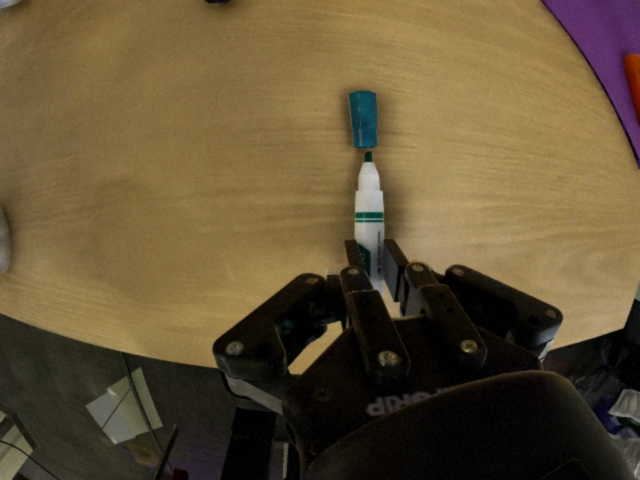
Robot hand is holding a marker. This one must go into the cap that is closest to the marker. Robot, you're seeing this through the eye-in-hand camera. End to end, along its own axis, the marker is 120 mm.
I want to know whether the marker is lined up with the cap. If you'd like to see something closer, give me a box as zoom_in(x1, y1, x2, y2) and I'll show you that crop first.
zoom_in(330, 120, 430, 220)
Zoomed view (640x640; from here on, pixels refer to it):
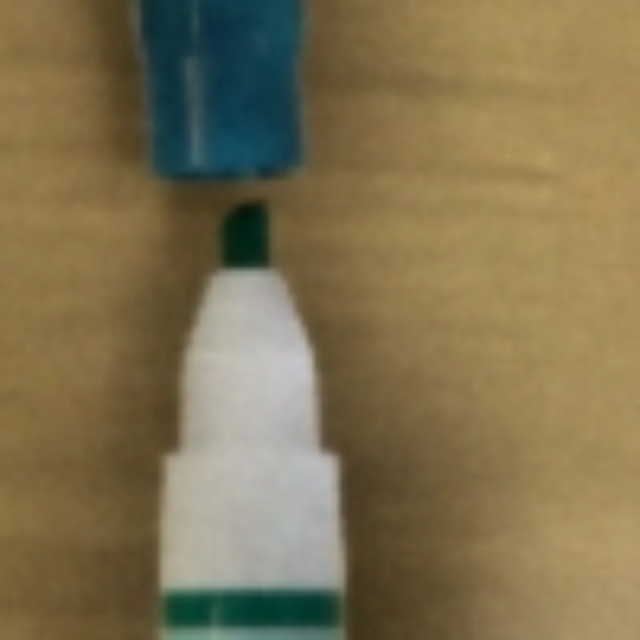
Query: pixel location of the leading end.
(247, 198)
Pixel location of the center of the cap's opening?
(228, 175)
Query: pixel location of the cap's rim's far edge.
(229, 180)
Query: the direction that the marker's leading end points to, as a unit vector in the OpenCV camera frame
[-0.01, -1.00, -0.07]
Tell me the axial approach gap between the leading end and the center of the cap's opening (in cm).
0.2 cm
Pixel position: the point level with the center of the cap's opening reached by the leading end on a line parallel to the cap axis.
(246, 175)
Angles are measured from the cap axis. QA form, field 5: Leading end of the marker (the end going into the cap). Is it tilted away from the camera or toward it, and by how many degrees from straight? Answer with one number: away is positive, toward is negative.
10°
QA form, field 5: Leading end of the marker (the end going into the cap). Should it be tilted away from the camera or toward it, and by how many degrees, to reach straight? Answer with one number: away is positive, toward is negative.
-10°
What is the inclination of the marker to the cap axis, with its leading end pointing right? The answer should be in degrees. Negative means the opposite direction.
1
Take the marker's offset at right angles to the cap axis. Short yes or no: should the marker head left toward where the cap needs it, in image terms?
Yes
